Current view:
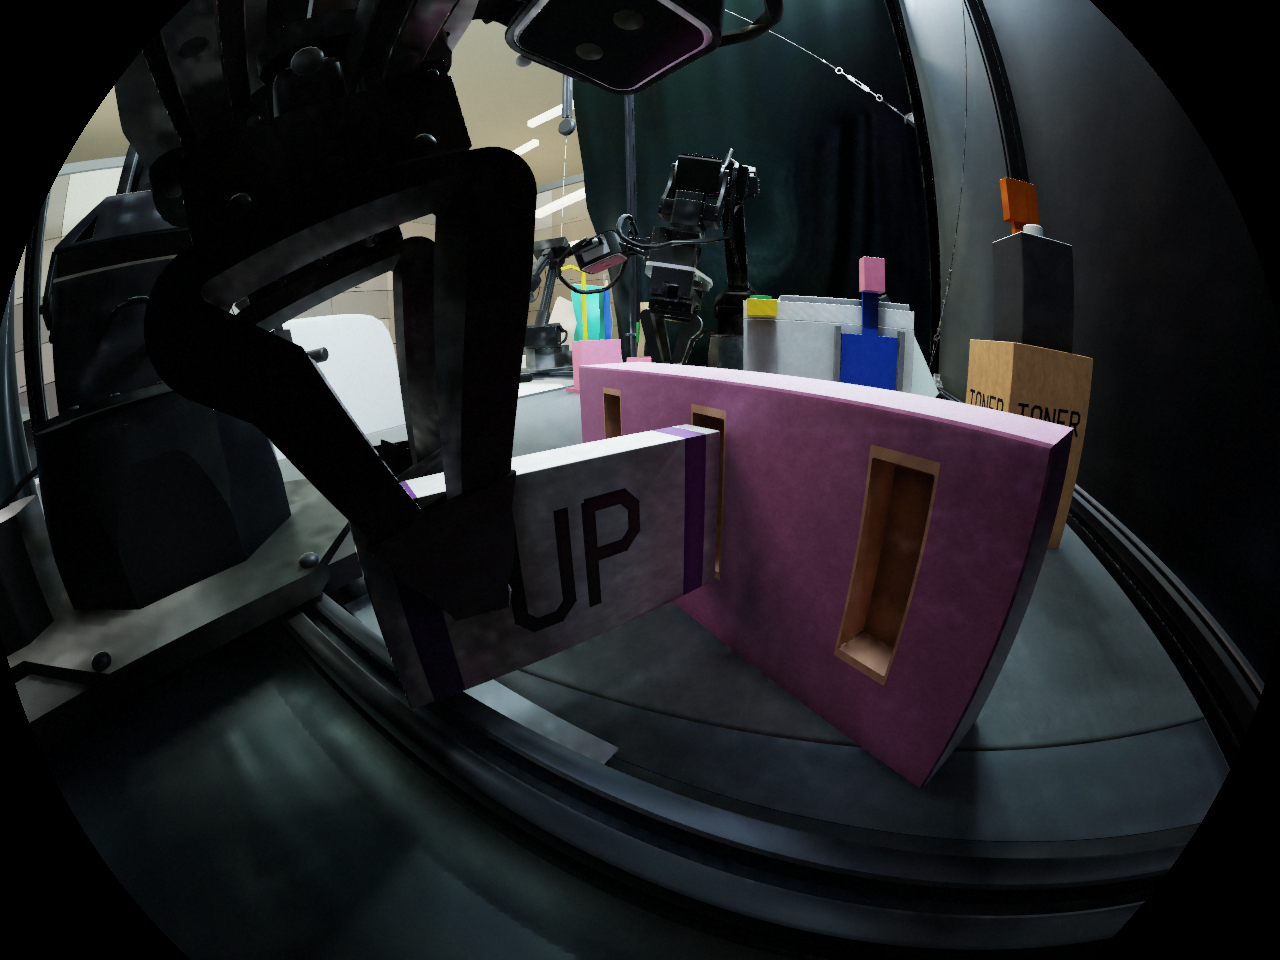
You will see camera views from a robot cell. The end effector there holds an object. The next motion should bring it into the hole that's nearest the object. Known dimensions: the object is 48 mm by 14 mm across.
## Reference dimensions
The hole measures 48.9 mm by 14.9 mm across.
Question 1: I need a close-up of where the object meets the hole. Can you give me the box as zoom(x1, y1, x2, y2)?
zoom(270, 260, 840, 830)
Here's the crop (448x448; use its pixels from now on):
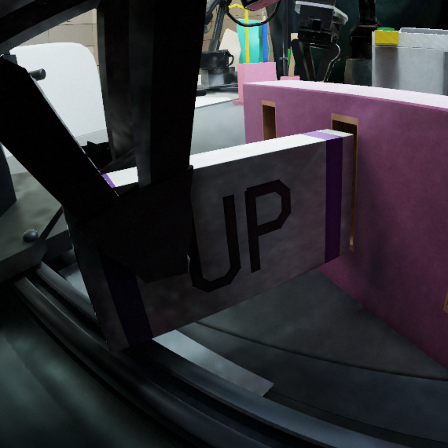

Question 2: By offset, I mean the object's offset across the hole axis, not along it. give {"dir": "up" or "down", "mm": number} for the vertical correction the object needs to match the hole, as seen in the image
{"dir": "up", "mm": 2.7}

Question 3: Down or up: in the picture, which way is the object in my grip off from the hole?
down

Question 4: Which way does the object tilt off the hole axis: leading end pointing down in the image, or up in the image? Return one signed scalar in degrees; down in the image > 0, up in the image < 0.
-3.5

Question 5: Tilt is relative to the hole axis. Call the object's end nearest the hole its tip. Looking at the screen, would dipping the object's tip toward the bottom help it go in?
Yes

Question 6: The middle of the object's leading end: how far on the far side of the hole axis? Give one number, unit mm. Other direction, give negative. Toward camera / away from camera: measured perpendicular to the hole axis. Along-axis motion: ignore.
0.7

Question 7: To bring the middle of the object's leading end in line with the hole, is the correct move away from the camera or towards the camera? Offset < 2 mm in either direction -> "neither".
neither

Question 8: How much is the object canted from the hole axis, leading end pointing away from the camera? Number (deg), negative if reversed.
7.7

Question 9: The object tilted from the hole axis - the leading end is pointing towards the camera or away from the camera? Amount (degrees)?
7.7° away
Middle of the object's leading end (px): [339, 191]
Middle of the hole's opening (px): [343, 183]
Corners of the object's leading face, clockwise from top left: [327, 128], [354, 134], [349, 251], [326, 239]
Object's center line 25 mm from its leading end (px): [288, 209]
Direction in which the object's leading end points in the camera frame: [0.78, -0.21, 0.59]
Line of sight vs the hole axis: 54.2°
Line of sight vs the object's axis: 47.6°
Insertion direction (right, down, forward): [0.87, -0.17, 0.47]
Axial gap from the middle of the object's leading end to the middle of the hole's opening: 2.3 mm
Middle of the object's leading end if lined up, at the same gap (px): [338, 184]
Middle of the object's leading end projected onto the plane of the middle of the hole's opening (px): [343, 190]
